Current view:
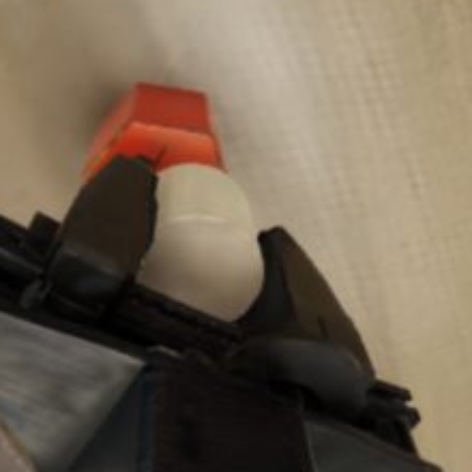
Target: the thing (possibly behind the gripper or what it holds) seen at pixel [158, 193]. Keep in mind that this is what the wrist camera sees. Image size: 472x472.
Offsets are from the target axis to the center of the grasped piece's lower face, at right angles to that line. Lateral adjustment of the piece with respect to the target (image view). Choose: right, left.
Left

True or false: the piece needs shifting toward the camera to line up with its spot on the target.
True
